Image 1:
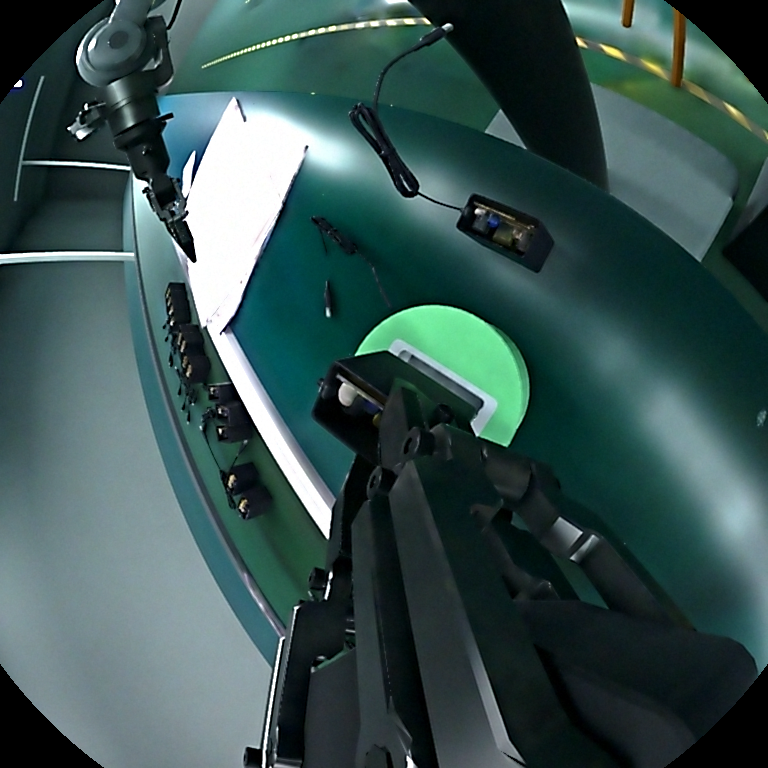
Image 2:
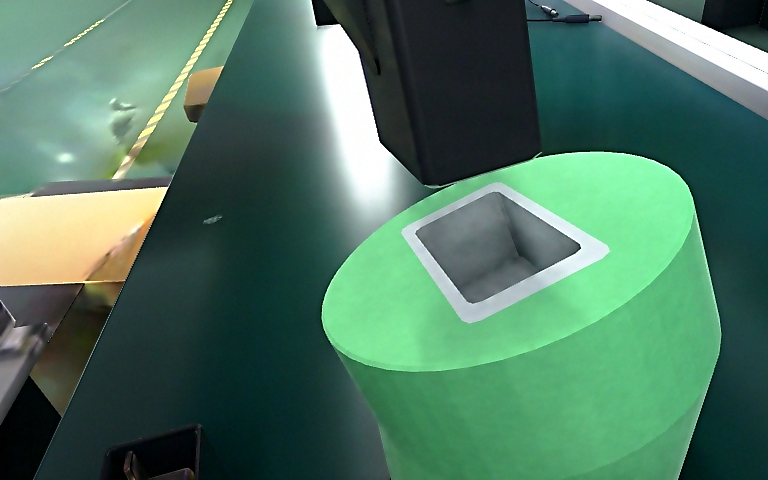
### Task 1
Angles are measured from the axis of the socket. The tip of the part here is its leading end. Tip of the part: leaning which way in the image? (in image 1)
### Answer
Right
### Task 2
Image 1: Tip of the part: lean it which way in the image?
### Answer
Left
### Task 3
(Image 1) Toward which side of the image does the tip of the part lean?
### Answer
Right
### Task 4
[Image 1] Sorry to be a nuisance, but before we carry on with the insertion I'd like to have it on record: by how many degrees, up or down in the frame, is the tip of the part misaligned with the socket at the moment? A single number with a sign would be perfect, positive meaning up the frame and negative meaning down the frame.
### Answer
+8°
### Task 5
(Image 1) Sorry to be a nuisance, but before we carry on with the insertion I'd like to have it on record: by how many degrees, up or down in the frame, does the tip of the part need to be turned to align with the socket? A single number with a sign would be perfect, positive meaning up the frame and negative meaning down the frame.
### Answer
-8°
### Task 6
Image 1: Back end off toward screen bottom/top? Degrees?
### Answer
Toward screen bottom, 8°
